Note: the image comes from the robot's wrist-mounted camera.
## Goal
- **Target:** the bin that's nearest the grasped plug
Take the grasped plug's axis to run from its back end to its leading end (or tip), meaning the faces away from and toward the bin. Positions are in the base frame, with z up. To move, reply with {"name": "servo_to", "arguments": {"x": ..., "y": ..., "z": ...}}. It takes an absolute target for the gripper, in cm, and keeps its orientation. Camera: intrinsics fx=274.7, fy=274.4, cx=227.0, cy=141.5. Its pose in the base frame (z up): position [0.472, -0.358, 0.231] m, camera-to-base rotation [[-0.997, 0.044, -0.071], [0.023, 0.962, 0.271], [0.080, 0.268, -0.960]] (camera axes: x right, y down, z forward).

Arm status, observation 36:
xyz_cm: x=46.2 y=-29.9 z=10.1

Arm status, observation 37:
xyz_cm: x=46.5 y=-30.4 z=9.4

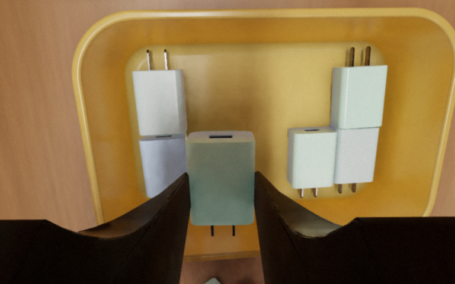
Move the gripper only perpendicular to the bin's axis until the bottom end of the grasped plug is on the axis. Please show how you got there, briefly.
Now at x=46.5 y=-30.4 z=9.4
Move by x=-3.5 y=-0.8 z=0.0
x: 46.5 - 3.5 = 43.0
y: -30.4 - 0.8 = -31.2
z: 9.4 + 0.0 = 9.4
Answer: {"name": "servo_to", "arguments": {"x": 43.0, "y": -31.2, "z": 9.4}}
